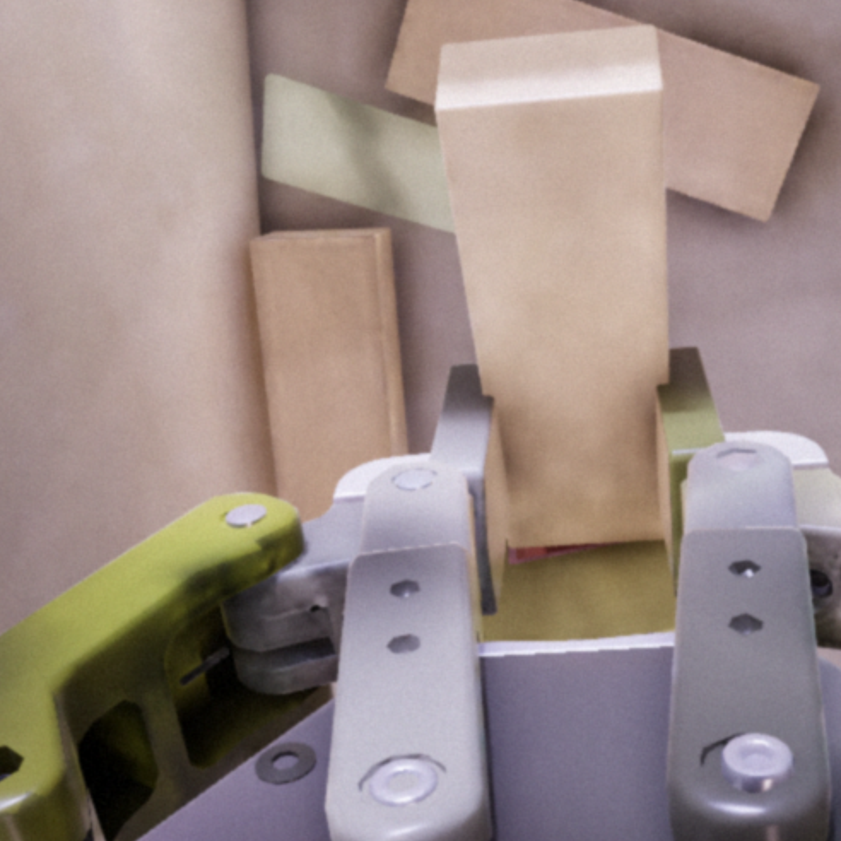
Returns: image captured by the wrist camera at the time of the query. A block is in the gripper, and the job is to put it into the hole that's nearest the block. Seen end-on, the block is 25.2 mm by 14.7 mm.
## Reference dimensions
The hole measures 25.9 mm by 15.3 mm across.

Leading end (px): (588, 509)
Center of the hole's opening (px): (592, 506)
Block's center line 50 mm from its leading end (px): (564, 248)
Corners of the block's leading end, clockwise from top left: (510, 481), (666, 471), (672, 540), (508, 549)
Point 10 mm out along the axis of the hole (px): (576, 467)
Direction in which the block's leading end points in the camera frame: [0.11, 0.66, 0.74]
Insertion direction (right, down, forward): [0.30, 0.59, 0.75]
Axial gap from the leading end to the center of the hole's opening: 2.8 mm
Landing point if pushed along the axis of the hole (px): (593, 520)

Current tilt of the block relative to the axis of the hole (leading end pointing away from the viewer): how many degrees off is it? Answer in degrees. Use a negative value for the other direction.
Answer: 0

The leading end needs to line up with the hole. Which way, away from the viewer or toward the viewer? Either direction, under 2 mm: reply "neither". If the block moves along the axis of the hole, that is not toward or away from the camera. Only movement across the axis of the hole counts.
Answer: Away

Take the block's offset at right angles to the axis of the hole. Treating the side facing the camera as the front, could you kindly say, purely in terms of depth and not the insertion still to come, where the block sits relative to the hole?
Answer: In front of it

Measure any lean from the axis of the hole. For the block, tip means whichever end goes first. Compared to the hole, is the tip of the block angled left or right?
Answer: Left.

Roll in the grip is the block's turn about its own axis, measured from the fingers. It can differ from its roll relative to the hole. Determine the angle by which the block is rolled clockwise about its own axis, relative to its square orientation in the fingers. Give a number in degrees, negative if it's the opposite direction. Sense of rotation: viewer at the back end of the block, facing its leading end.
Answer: +1
